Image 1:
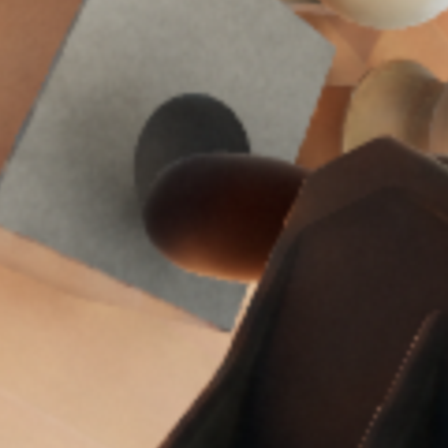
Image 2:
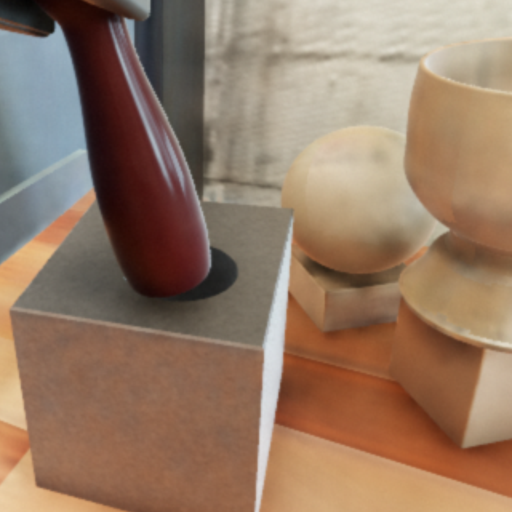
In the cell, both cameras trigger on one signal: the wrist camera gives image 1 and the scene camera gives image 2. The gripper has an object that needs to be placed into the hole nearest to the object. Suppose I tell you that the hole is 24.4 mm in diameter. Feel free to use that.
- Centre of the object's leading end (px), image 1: (190, 211)
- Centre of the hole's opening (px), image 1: (195, 166)
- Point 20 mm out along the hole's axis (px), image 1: (276, 169)
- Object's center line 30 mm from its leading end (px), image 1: (280, 221)
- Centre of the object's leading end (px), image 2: (169, 274)
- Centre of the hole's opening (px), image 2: (179, 269)
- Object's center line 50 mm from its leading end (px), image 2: (97, 38)
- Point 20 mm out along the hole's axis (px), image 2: (178, 185)
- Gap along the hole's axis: 3.6 mm
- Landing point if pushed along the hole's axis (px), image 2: (170, 289)
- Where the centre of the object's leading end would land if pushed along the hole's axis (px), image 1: (177, 210)

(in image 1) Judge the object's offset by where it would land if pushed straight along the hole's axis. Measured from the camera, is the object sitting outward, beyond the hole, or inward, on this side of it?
Inward

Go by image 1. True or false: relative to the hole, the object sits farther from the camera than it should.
False

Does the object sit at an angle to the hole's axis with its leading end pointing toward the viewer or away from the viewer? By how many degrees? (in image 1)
Away, 13°

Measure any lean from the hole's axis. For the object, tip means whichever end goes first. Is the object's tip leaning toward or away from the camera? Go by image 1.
It's leaning away from the camera.
